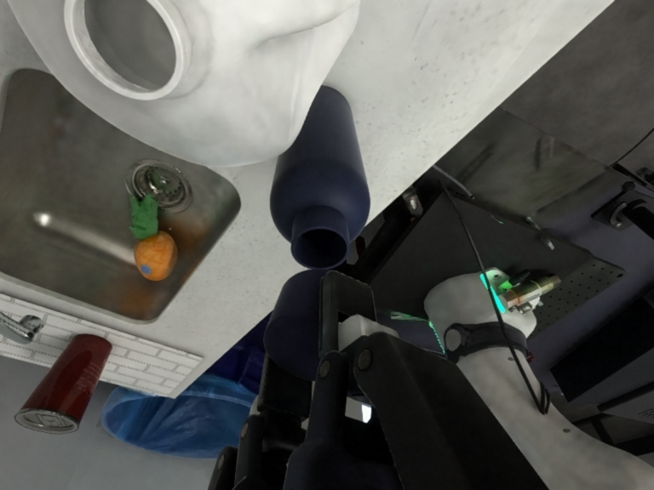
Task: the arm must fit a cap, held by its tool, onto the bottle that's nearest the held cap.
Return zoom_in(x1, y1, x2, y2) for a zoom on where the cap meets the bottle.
zoom_in(180, 110, 460, 390)
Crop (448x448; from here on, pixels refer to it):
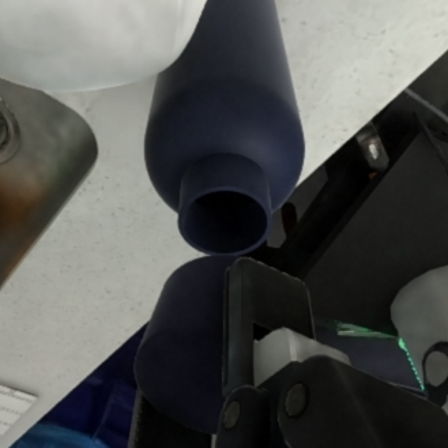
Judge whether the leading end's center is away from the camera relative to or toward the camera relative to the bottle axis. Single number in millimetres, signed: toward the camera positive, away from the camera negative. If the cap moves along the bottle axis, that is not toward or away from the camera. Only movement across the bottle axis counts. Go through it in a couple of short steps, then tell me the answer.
Leading end at (232, 309), bottle at (225, 223)
Gap along the axis ≈ 52.1 mm
Pushed straight on, it lands at (230, 197)
Its miss has a component of 26.4 px toward the camera
Scale that way ≈ 2.02 px/mm
Offset = 26.4 / 2.02 = 13.1 mm
Answer: 13.1
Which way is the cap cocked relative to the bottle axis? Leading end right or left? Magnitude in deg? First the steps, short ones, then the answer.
Leading end at (232, 309)
20 mm back along its center line: (219, 363)
If it were straight, that would be at (233, 370)
The difference has a component of 13.3 px left
At about 3.8 px/mm, that's 13.3 / 3.8 = 3.5 mm
Its tail end leans asin(3.5 / 20) = 10° that way, so its leading end points right
Answer: right, 10°
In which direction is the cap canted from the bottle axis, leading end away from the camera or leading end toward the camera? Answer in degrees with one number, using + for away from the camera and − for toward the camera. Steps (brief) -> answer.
Leading end at (232, 309)
20 mm back along its center line: (219, 363)
If it were straight, that would be at (233, 370)
The difference has a component of 5.2 px toward the camera
At about 2.13 px/mm, that's 5.2 / 2.13 = 2.4 mm
Its tail end leans asin(2.4 / 20) = 7° that way, so its leading end points away from the camera
Answer: 7
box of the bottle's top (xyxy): [177, 186, 272, 256]
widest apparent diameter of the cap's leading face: 145 px
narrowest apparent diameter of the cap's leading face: 103 px
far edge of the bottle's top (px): (225, 257)
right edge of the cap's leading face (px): (304, 317)
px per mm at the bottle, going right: 2.6
